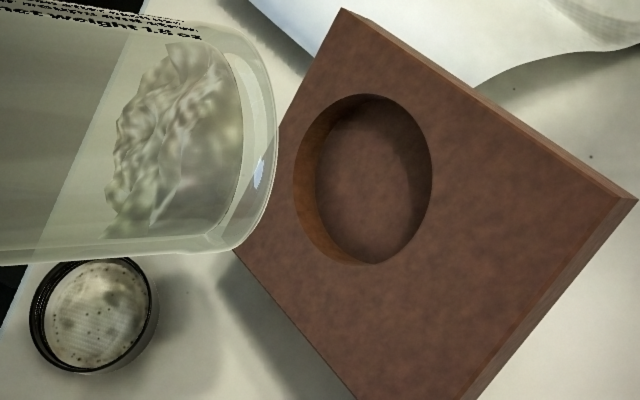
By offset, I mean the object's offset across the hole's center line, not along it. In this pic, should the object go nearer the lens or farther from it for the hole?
Farther
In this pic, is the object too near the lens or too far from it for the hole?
Too near
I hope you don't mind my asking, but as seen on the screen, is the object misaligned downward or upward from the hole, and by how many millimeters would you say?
Upward, 5.9 mm
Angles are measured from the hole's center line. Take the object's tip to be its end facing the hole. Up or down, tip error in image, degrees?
Up 4°
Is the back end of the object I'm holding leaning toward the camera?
No.
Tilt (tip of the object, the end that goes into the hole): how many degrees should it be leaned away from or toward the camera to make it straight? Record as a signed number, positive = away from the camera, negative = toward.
13°
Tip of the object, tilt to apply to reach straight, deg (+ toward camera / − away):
-13°
